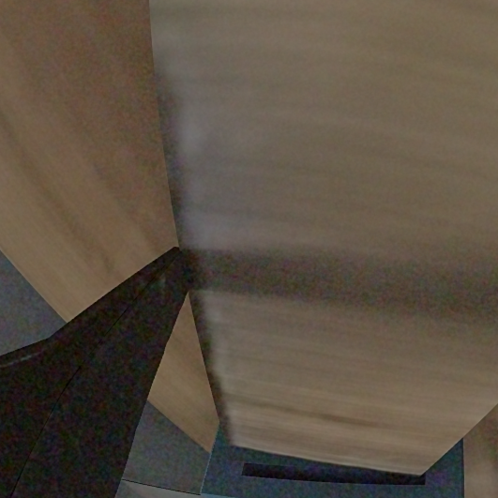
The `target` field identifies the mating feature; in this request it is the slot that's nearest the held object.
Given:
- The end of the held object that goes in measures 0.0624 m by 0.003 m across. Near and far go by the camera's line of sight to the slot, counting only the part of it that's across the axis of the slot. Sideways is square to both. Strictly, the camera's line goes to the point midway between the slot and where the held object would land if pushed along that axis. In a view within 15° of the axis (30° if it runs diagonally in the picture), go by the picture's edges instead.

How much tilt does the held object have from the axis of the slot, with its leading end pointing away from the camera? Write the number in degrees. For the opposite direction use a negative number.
14
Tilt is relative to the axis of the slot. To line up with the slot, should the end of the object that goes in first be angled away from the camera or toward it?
toward
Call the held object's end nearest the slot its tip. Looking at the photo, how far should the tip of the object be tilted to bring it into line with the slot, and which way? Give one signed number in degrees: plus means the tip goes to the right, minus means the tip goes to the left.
13°
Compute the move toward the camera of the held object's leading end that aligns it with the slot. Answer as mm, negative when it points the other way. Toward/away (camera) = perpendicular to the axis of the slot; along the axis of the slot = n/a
0
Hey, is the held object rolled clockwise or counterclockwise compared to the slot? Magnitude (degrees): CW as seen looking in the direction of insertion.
0°
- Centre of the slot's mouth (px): (329, 475)
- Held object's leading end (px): (323, 459)
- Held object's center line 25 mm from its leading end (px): (335, 430)
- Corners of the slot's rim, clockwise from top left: (244, 462), (425, 470), (425, 485), (241, 475)
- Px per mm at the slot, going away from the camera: 2.6
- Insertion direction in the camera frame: [0.17, 0.66, 0.73]
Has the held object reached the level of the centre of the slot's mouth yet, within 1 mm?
No
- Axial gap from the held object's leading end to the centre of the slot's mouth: 14 mm
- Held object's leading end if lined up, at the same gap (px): (322, 459)
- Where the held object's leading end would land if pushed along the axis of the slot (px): (331, 475)
